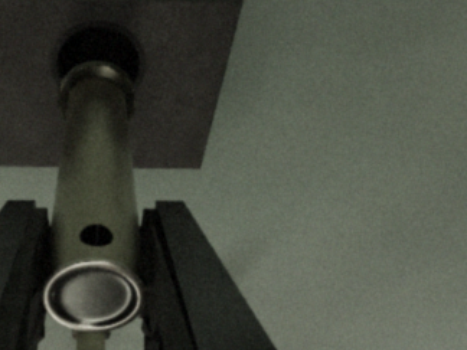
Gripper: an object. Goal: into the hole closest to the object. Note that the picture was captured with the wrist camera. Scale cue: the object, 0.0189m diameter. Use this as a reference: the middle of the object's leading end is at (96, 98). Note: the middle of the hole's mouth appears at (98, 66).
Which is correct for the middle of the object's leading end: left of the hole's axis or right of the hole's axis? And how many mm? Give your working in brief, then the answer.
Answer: Leading end at (96, 98), hole at (98, 66)
Gap along the axis ≈ 13.8 mm
Pushed straight in, it lands at (97, 66)
Its miss has a component of 0.6 px left
Scale that way ≈ 3.82 px/mm
Offset = 0.6 / 3.82 = 0.2 mm
Answer: Left, 0.2 mm

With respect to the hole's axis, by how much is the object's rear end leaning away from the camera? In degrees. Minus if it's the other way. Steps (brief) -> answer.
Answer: If it were straight, the object would be seen about 36° from end-on
It's seen about 23° from end-on
Its rear end leans 36 - 23 = 13° toward the camera, so its leading end points away from the camera
Answer: -13

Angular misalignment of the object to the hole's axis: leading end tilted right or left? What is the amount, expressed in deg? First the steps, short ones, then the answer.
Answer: Leading end at (96, 98)
50 mm back along its center line: (95, 231)
If it were straight, that would be at (93, 278)
The difference has a component of 1.2 px right
At about 6.28 px/mm, that's 1.2 / 6.28 = 0.2 mm
Its rear end leans asin(0.2 / 50) = 0° that way
Answer: 0°
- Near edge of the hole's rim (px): (98, 27)
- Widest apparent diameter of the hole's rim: 83 px
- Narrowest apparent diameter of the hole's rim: 73 px
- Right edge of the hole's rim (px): (139, 67)
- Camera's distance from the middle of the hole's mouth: 12.2 cm
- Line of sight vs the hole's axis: 32°
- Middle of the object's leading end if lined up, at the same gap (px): (97, 98)
